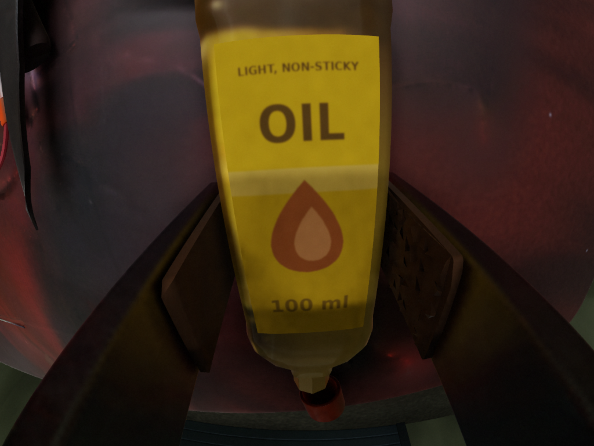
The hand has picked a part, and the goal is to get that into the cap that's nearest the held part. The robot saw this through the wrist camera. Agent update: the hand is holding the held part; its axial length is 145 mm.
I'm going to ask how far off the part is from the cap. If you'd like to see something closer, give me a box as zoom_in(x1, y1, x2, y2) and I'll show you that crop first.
zoom_in(220, 276, 390, 446)
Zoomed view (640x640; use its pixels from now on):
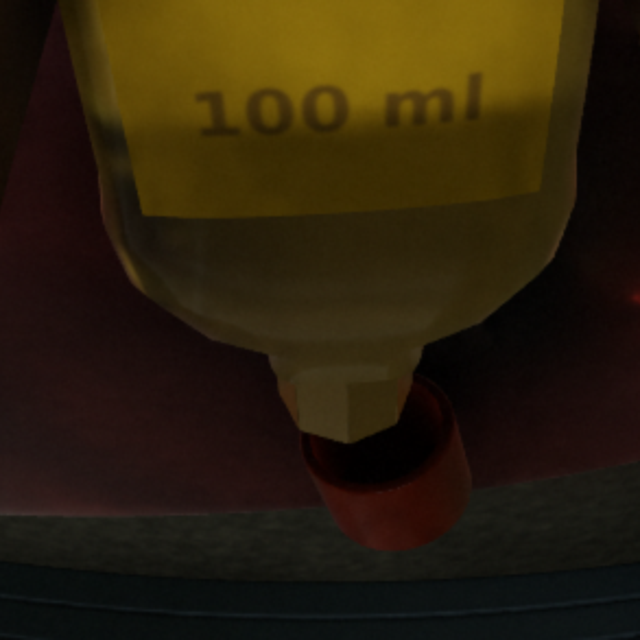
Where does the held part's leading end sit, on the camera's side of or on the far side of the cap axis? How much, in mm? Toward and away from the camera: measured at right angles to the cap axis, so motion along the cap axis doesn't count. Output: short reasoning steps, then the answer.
Leading end at [345, 388], cap at [375, 428]
Gap along the axis ≈ 12.7 mm
Pushed straight in, it lands at [366, 439]
Its miss has a component of 7.7 px towards the camera
Scale that way ≈ 6.19 px/mm
Offset = 7.7 / 6.19 = 1.2 mm
Answer: Camera's side, 1.2 mm
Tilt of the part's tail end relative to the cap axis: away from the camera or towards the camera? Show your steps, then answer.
If it were straight, the part would be seen about 36° from end-on
It's seen about 31° from end-on
Its tail end leans 36 - 31 = 5° towards the camera, so its leading end points away from the camera
Answer: Towards
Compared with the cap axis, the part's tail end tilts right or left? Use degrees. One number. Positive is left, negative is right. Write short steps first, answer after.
Leading end at [345, 388]
50 mm back along its center line: [333, 95]
If it were straight, that would be at [229, 84]
The difference has a component of 92.9 px right
At about 11.16 px/mm, that's 92.9 / 11.16 = 8.3 mm
Its tail end leans asin(8.3 / 50) = 10° that way, so its leading end points left
Answer: -10
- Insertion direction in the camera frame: [0.24, 0.89, 0.40]
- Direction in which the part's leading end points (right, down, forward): [0.05, 0.88, 0.46]
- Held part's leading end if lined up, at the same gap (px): [355, 376]
